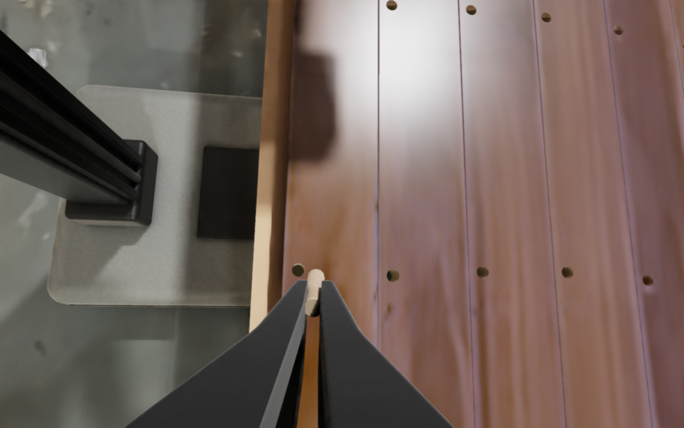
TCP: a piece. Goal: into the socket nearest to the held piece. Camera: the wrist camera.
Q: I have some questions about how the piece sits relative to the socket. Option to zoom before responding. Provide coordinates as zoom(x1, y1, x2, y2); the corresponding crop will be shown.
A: zoom(260, 240, 360, 340)
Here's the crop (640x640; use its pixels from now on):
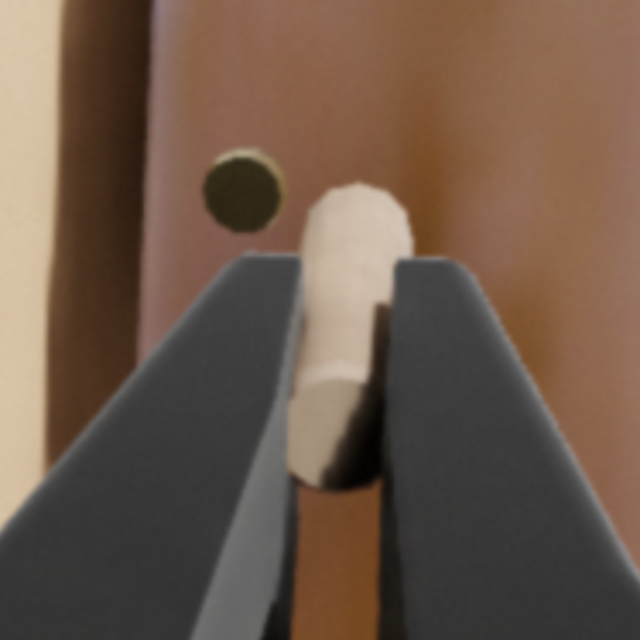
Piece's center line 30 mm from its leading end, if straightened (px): (412, 217)

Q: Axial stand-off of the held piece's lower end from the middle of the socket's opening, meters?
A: Can't tell exactly from nearly end-on: roughly 0.017 to 0.034 m. A look from the side would help.
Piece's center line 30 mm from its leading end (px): (337, 434)

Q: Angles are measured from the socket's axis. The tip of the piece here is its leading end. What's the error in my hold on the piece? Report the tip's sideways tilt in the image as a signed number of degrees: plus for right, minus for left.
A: 5°

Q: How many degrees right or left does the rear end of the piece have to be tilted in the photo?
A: 5° right.
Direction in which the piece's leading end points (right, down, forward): [-0.04, -0.11, 0.99]

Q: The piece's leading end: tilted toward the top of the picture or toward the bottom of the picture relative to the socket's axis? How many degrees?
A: Up, 17°

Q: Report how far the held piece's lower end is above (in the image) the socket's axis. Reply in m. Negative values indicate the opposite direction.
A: -0.003
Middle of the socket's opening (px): (245, 190)
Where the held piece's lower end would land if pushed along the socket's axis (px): (321, 244)
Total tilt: 17°
